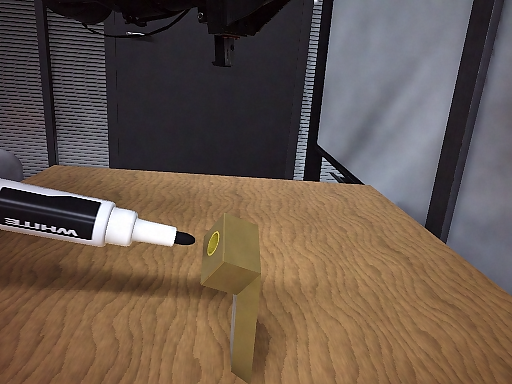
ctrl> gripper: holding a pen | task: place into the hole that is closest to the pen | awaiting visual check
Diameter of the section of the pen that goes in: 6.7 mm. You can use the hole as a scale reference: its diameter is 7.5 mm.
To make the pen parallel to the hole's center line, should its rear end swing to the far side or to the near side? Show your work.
If it were straight, the pen would be seen about 72° from end-on
It's seen about 84° from end-on
Its rear end leans 84 - 72 = 12° to the far side, so its leading end points to the near side
=> near side
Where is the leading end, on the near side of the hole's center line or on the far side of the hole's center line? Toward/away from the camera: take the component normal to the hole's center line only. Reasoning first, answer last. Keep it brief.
Leading end at x=195, y=241, hole at x=213, y=243
Gap along the axis ≈ 7.2 mm
Pushed straight in, it lands at x=214, y=247
Its miss has a component of 2.5 px to the near side
Scale that way ≈ 1.02 px/mm
Offset = 2.5 / 1.02 = 2.5 mm
=> near side
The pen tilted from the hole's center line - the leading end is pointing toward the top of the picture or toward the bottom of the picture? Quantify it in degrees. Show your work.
Leading end at x=195, y=241
50 mm back along its center line: x=33, y=210
If it were straight, that would be at x=32, y=186
The difference has a component of 23.5 px toward the bottom of the picture
At about 3.52 px/mm, that's 23.5 / 3.52 = 6.7 mm
Its rear end leans asin(6.7 / 50) = 8° that way, so its leading end points toward the top of the picture
=> 8 degrees up
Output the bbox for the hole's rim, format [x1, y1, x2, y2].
[208, 233, 218, 253]
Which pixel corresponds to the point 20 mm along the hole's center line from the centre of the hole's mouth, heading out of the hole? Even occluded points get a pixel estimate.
x=159, y=224
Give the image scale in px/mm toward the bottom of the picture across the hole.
2.9
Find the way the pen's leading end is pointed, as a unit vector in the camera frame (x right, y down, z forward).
[0.95, 0.22, 0.23]
